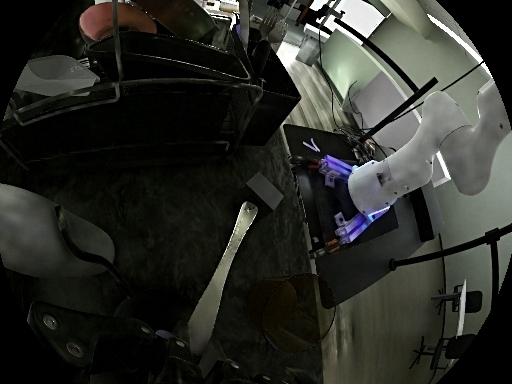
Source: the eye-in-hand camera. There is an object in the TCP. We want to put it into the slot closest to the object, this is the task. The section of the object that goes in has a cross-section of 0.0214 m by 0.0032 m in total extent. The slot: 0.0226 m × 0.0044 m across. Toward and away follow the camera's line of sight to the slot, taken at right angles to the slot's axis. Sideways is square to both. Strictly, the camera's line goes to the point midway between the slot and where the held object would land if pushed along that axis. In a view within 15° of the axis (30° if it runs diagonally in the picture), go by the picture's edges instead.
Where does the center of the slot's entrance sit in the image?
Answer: (255,200)
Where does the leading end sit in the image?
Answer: (251,203)
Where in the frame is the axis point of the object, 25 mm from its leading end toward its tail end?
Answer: (246,215)
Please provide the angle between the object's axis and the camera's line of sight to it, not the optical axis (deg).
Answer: 37
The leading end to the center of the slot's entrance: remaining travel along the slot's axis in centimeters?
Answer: 1.3 cm
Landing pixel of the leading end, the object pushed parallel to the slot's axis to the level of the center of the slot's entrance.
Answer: (256,198)
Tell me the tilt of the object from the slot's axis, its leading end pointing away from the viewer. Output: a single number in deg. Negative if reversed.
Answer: 12
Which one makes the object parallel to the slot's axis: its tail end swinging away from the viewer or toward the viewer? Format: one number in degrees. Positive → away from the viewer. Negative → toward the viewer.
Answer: 12
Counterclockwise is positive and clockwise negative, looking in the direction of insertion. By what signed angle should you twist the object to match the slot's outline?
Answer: -11°
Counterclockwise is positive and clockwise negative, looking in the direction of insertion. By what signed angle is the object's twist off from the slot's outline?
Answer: +11°
